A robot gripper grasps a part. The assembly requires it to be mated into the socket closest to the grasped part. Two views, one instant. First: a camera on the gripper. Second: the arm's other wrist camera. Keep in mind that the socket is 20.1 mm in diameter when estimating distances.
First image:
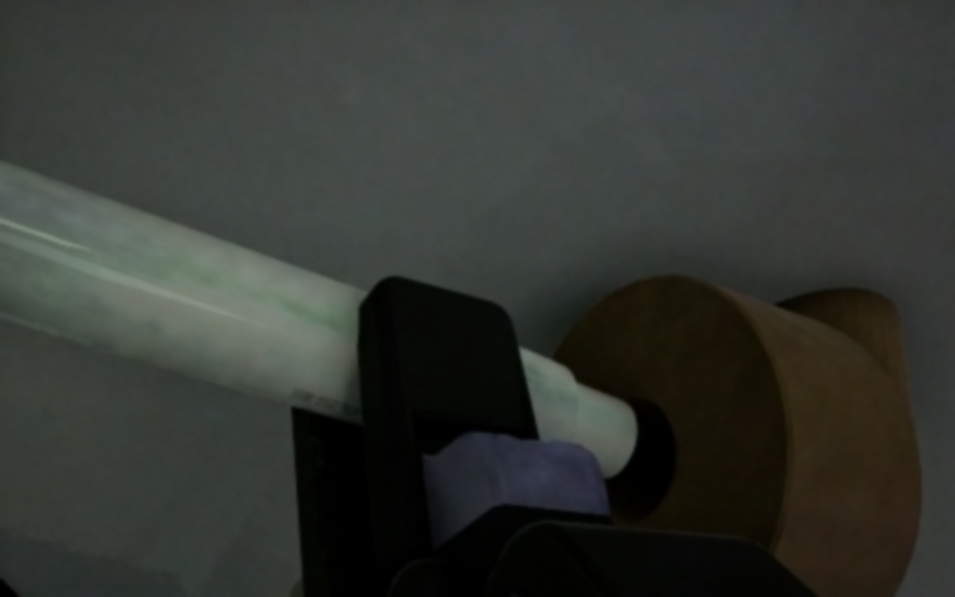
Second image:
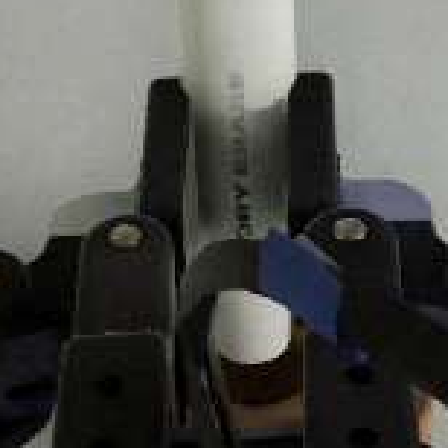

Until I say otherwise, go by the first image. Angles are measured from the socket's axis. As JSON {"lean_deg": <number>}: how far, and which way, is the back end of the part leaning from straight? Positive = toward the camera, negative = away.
{"lean_deg": -4}
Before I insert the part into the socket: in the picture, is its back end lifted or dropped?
Lifted
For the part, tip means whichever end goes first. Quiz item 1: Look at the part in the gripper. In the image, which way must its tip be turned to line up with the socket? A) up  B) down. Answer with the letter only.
A
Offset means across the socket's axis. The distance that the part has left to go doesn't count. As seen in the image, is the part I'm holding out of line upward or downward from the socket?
upward
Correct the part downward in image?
Yes
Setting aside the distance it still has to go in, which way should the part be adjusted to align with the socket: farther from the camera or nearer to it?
Nearer
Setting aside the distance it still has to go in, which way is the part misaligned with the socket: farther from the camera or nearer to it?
Farther
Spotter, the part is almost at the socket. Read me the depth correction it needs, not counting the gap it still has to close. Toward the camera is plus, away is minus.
+2 mm
